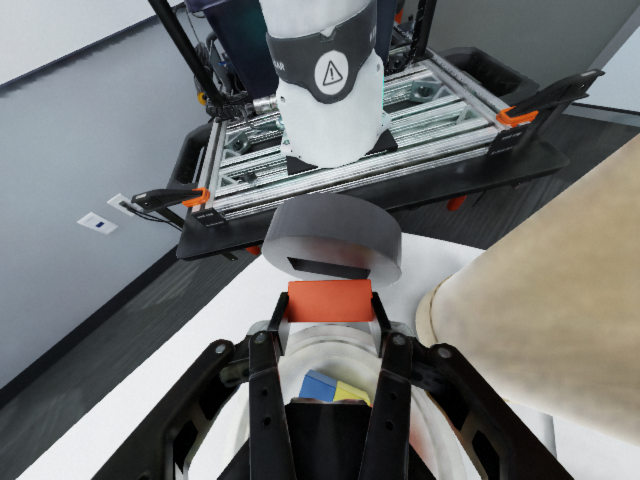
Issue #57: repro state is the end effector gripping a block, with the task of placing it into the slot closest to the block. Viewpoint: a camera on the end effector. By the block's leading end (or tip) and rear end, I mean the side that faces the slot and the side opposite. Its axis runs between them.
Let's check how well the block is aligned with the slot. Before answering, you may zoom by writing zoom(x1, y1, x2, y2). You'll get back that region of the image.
zoom(240, 190, 410, 360)
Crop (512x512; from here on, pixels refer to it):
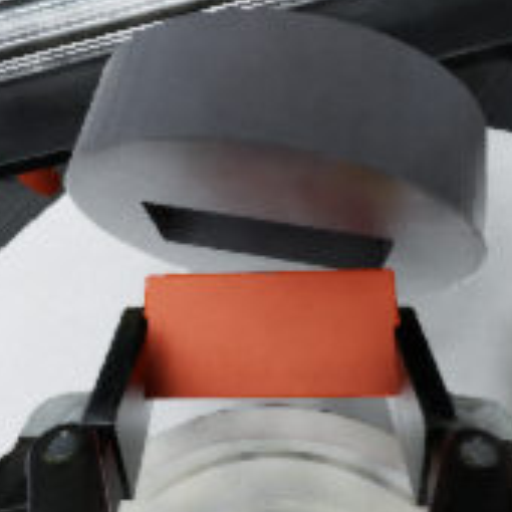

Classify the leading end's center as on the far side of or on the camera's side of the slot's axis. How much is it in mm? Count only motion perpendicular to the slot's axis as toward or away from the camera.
Hard to tell from this view: probably between 0.0 mm and 11.0 mm to the far side. A closer look or another angle would help.

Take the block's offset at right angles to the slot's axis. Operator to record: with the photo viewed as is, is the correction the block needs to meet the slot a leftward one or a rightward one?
Leftward

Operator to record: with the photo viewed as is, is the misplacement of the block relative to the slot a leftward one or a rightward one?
Rightward

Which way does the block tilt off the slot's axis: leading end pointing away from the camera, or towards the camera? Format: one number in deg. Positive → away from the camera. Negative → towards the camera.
-8

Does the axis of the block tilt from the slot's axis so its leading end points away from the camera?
no

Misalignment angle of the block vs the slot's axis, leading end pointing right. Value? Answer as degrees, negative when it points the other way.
-12

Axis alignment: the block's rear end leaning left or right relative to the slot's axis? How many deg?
12° right

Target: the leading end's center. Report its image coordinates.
(269, 277)

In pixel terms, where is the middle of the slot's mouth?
(265, 240)

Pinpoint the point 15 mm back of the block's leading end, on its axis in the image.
(271, 338)

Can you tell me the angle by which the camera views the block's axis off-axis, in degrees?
84

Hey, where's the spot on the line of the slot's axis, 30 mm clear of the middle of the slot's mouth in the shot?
(244, 358)

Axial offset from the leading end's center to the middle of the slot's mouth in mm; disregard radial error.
9.1 mm

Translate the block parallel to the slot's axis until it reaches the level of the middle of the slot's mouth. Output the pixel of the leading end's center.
(275, 244)
